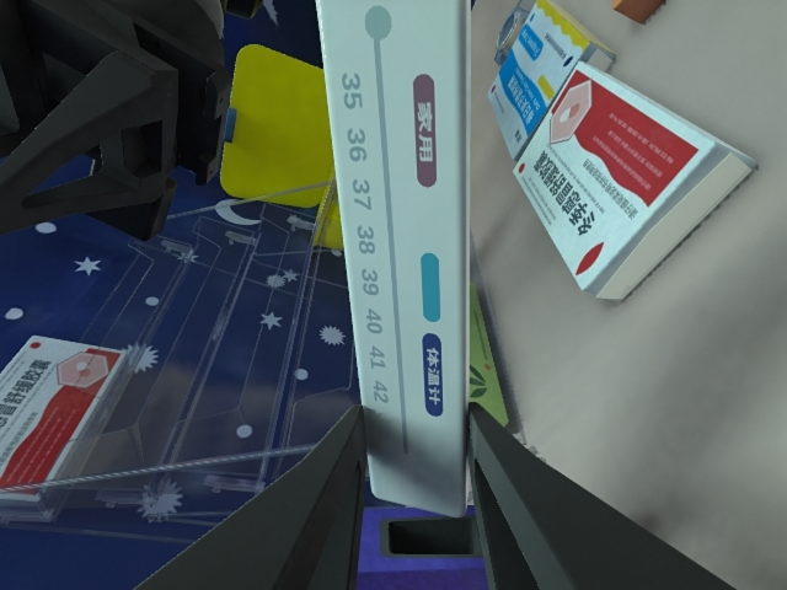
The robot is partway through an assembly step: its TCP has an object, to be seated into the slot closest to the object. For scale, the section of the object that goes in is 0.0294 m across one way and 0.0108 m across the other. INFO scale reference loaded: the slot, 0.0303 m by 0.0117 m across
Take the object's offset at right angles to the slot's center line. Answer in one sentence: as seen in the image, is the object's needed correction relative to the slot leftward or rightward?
Its needed correction is rightward.
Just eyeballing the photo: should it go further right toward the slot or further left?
It should go further right.
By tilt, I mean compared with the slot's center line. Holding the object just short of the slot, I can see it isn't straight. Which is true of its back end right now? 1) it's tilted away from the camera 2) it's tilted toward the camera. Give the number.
1
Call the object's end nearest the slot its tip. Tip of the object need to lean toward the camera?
No
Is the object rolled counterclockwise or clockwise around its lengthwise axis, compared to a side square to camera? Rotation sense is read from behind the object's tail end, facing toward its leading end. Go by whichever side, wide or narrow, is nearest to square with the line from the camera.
clockwise
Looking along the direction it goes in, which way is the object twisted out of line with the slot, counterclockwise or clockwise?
It's twisted 15° clockwise out of line.
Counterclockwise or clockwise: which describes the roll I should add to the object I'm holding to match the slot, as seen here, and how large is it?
Counterclockwise, 15°.
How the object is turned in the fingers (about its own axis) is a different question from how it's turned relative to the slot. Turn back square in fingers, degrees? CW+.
-14°
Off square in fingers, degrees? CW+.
+14°
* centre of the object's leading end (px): (420, 499)
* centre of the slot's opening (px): (433, 537)
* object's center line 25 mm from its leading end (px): (416, 432)
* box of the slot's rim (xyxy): [388, 518, 481, 554]
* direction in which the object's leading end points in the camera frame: [0.06, 0.93, 0.35]
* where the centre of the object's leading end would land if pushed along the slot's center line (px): (422, 537)
